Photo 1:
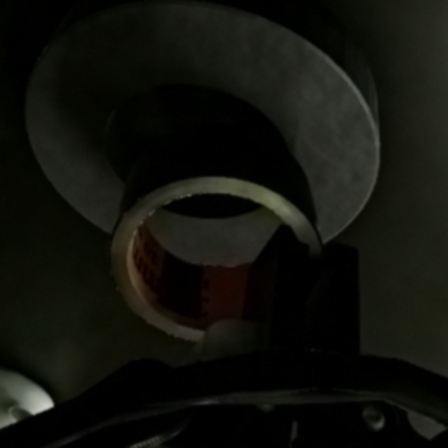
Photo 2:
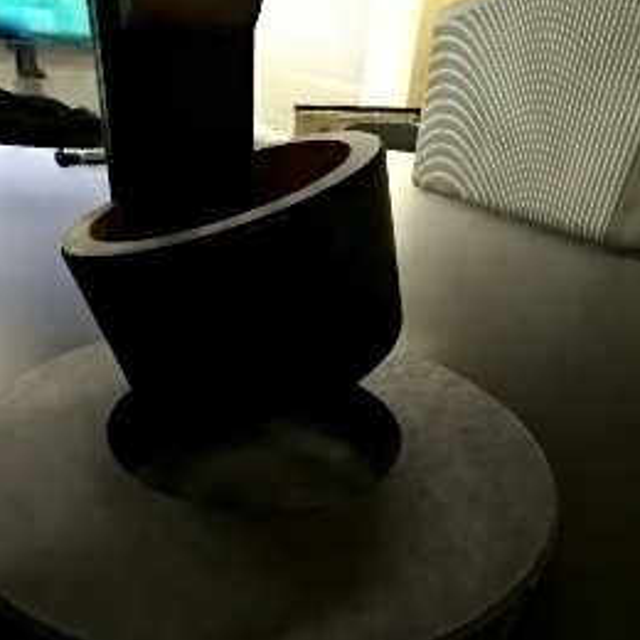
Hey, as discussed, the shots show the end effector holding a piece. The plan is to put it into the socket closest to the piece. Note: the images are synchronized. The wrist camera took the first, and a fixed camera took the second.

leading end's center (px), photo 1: [217, 206]
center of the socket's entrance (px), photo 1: [195, 158]
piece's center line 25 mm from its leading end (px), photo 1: [214, 265]
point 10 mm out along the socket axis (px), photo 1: [188, 186]
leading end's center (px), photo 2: [262, 342]
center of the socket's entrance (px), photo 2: [256, 416]
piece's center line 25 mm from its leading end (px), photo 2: [215, 190]
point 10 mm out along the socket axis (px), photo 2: [258, 361]
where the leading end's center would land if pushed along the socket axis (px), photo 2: [261, 389]
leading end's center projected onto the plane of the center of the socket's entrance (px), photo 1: [222, 180]

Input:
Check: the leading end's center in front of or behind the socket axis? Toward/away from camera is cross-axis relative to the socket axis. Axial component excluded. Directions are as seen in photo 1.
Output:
behind

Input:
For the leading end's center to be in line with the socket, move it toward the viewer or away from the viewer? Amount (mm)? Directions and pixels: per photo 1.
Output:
toward, 6 mm

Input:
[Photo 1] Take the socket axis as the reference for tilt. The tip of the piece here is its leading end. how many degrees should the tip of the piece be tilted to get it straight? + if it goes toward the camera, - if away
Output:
+19°

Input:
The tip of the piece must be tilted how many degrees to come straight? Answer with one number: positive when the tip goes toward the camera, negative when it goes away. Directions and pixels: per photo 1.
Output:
+19°
